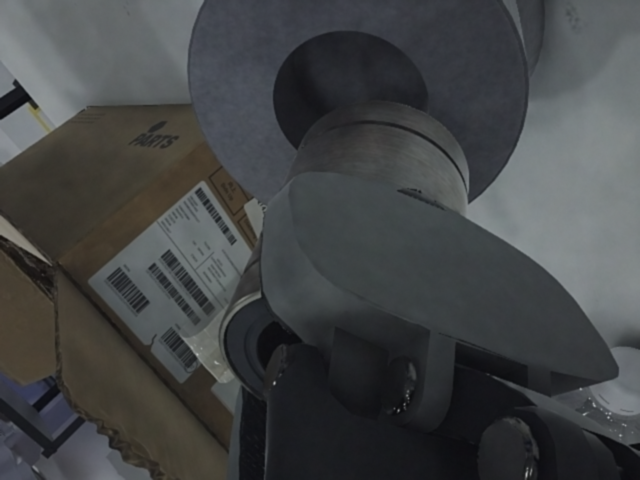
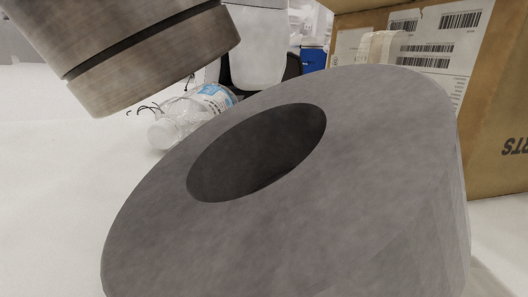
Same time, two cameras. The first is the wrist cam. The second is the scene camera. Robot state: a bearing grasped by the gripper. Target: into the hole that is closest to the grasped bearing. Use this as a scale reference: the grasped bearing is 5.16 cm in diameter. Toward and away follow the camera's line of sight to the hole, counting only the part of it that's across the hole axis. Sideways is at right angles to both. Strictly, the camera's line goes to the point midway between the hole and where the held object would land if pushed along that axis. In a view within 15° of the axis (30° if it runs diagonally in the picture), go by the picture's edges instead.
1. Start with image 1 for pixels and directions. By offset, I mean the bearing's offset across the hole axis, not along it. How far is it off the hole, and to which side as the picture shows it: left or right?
15.0 mm to the right
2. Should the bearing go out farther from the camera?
No
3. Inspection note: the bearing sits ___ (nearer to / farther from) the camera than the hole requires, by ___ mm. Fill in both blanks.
Farther from, 2.2 mm
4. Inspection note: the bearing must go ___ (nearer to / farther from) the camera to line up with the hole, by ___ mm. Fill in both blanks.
Nearer to, 2.2 mm
